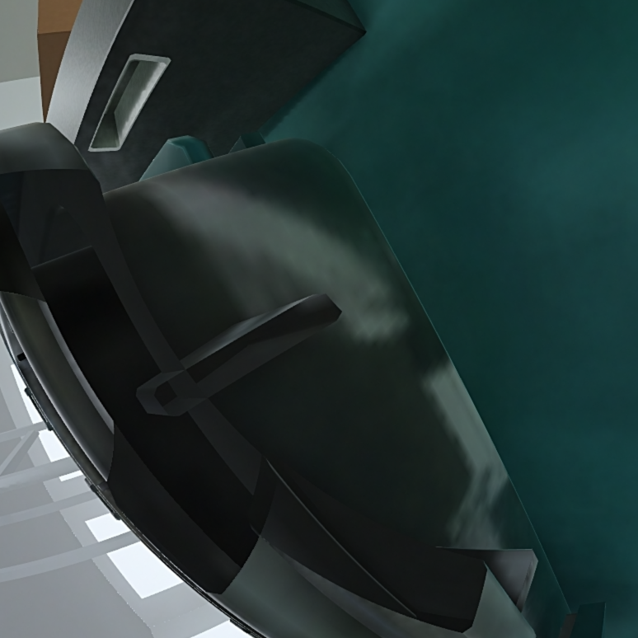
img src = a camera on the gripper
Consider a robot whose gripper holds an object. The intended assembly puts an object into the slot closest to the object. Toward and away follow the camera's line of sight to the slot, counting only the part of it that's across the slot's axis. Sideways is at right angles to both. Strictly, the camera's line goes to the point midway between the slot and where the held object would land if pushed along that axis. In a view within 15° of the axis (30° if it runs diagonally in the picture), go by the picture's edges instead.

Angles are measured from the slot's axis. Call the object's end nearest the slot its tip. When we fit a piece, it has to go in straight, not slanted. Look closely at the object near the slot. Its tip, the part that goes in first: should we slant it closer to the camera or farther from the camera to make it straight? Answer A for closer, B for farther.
B
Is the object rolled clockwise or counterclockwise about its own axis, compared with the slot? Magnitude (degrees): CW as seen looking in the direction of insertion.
Clockwise, 0.7°
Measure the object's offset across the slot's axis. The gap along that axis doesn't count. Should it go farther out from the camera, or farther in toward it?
Farther in toward the camera, 5 mm.
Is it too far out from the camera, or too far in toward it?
Too far out from the camera, 5 mm.
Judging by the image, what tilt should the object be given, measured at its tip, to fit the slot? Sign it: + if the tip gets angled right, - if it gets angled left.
10.4°
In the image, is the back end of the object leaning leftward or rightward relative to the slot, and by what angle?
Rightward, 10.4°
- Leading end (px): (158, 163)
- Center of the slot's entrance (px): (123, 109)
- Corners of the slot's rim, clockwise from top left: (130, 58), (167, 63), (119, 147), (90, 148)
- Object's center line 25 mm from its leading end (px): (211, 267)
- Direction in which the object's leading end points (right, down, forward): [-0.49, -0.87, 0.00]
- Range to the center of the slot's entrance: 8.6 cm
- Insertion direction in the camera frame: [-0.38, -0.91, 0.16]
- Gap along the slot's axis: 13 mm
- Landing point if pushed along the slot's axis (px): (146, 116)
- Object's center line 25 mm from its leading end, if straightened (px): (191, 274)
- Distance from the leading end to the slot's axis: 7 mm
